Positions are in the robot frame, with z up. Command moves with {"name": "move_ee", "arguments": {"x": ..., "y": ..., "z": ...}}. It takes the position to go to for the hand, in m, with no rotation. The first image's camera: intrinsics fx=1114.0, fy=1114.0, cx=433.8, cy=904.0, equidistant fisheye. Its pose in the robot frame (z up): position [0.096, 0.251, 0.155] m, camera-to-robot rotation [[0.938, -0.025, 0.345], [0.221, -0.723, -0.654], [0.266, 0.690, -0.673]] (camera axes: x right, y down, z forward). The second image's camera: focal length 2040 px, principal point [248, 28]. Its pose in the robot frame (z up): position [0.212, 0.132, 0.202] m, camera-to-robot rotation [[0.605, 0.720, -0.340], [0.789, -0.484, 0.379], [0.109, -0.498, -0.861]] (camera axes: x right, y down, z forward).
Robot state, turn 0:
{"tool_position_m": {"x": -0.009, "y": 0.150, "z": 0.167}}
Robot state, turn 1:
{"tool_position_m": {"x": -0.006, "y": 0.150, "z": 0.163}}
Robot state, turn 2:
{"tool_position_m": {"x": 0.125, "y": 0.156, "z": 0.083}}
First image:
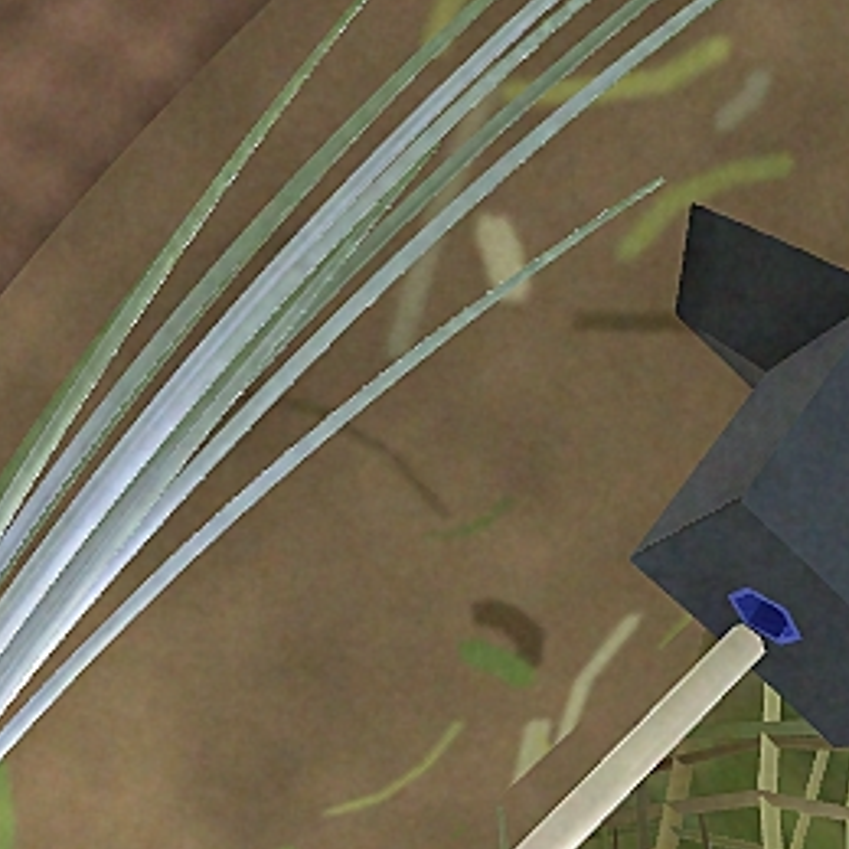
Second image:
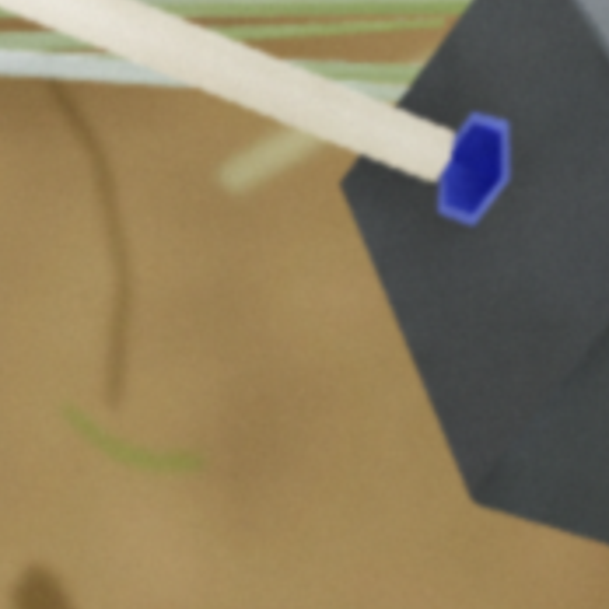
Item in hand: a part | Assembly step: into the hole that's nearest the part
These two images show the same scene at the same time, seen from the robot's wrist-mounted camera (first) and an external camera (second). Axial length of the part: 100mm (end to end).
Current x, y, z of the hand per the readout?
{"x": 0.125, "y": 0.156, "z": 0.083}

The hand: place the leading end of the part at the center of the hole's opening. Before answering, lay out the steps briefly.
Now at {"x": 0.125, "y": 0.156, "z": 0.083}
Move by {"x": 0.002, "y": 0.002, "z": -0.002}
x: 0.125 + 0.002 = 0.127
y: 0.156 + 0.002 = 0.158
z: 0.083 - 0.002 = 0.081
Final answer: {"name": "move_ee", "arguments": {"x": 0.127, "y": 0.158, "z": 0.081}}
